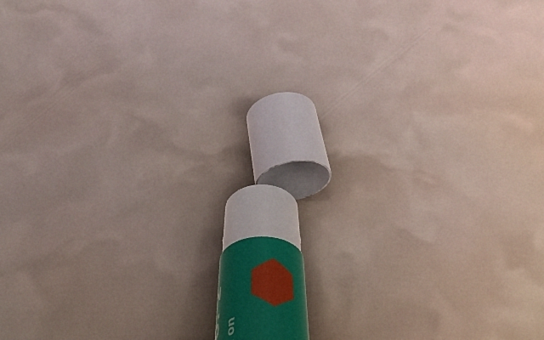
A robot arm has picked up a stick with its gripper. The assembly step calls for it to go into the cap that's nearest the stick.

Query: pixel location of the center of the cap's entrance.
(293, 181)

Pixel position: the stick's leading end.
(261, 208)

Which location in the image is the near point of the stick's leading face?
(257, 183)

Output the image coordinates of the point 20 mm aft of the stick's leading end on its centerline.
(261, 277)

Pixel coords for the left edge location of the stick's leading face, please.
(226, 211)

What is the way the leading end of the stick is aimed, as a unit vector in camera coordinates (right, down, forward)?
[-0.02, -0.71, 0.70]

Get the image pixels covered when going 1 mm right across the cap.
4.0

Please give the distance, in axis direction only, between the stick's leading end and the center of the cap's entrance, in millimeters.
5.7

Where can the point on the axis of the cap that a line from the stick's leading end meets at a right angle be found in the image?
(297, 200)

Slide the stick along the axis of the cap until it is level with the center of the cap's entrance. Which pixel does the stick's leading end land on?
(258, 188)

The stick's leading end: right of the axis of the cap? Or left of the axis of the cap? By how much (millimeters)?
9.0 mm left

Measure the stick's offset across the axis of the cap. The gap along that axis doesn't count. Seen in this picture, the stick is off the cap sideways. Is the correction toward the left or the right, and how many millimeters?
Toward the right, 9.0 mm

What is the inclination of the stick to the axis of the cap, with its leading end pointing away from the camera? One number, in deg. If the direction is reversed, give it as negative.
12

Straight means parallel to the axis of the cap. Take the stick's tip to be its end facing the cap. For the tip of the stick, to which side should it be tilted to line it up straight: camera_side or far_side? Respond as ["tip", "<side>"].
["tip", "camera_side"]

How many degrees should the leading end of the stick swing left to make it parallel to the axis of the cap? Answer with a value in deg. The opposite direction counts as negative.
6
